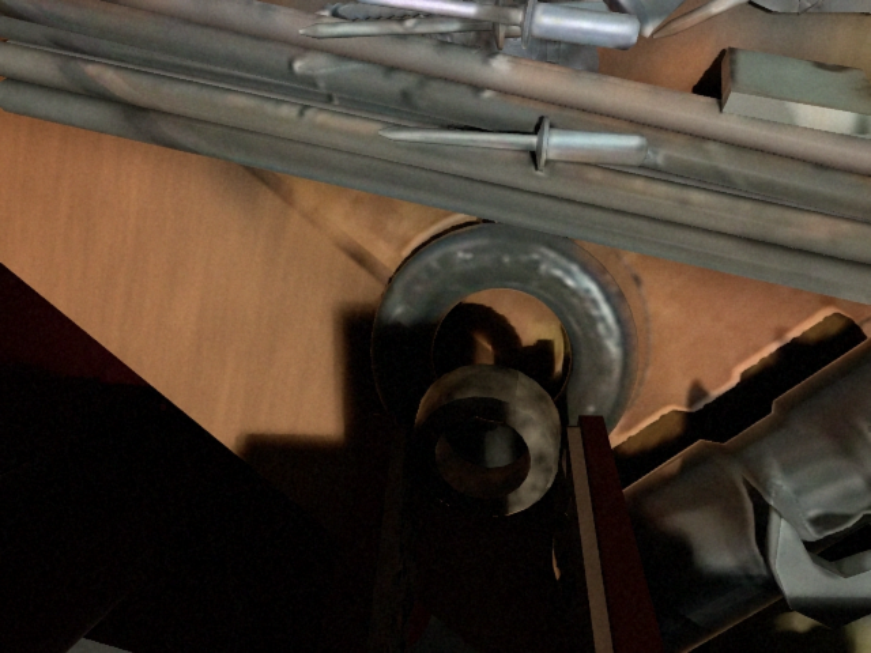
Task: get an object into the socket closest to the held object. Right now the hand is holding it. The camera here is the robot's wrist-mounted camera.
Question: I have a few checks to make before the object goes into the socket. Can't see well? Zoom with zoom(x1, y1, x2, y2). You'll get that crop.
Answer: zoom(310, 130, 710, 530)
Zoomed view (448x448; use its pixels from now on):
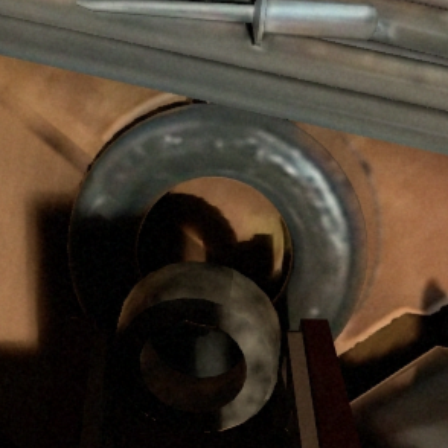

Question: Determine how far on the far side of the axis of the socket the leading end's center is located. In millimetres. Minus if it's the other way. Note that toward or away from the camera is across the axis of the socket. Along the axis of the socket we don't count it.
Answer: 5.8

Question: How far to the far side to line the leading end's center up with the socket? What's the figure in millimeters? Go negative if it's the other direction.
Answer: -5.8

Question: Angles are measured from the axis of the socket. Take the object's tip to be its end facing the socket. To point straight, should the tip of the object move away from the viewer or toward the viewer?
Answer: away

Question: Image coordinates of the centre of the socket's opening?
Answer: (211, 260)

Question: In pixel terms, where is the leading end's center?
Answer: (198, 335)

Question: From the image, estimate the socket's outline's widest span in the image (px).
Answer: 199

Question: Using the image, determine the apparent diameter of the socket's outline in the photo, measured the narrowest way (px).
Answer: 191

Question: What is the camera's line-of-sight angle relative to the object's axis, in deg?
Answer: 31

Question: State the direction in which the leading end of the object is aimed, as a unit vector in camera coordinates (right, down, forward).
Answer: [0.17, -0.36, 0.92]

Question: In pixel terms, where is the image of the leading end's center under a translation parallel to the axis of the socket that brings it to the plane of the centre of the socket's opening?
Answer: (207, 293)

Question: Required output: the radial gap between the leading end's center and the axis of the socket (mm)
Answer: 5.8
